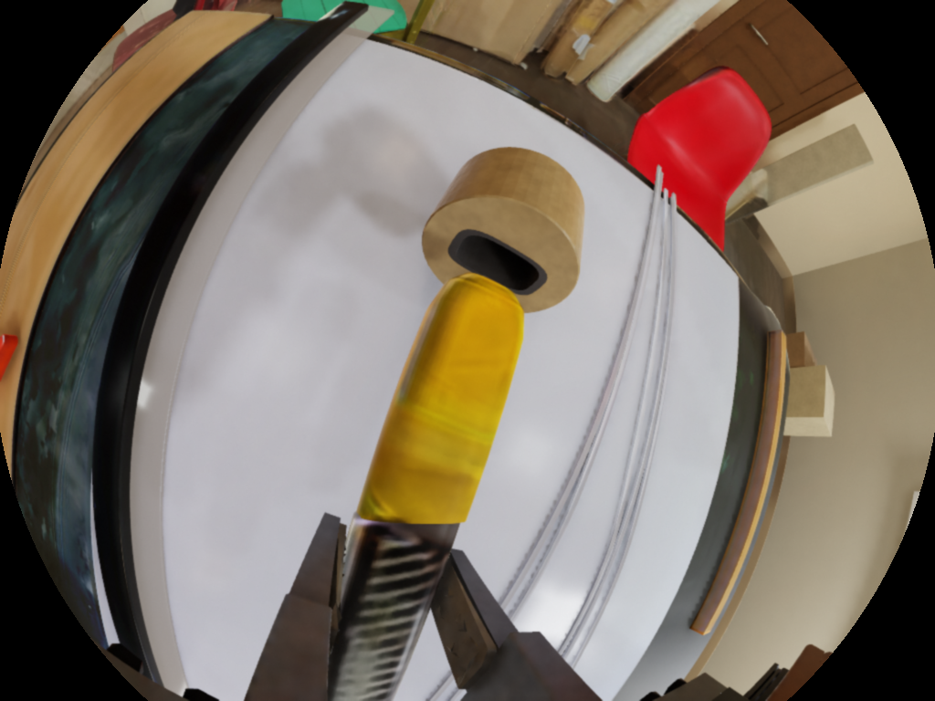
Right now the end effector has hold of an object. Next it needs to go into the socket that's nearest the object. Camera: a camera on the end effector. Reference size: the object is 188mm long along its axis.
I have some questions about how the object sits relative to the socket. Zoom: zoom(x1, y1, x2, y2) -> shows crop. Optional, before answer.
zoom(280, 70, 780, 570)
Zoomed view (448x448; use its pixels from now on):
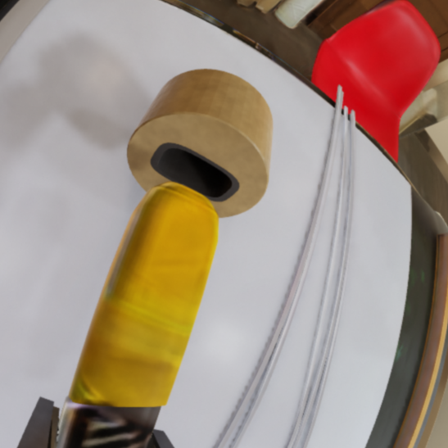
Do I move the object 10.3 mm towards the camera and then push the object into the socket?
Not yet. That move goes the wrong way. Tilt the object's tail end 8° towards the camera, pivoting on its leading end. Shift the object 10.3 mm away from the camera. Then slide it straight in.
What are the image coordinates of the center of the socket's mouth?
(194, 174)
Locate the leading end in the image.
(187, 190)
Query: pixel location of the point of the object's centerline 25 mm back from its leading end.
(166, 257)
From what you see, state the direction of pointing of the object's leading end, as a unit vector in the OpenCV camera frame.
[0.29, -0.90, 0.33]
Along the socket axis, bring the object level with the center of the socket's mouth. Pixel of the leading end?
(199, 156)
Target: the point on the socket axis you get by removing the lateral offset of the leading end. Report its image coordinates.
(183, 208)
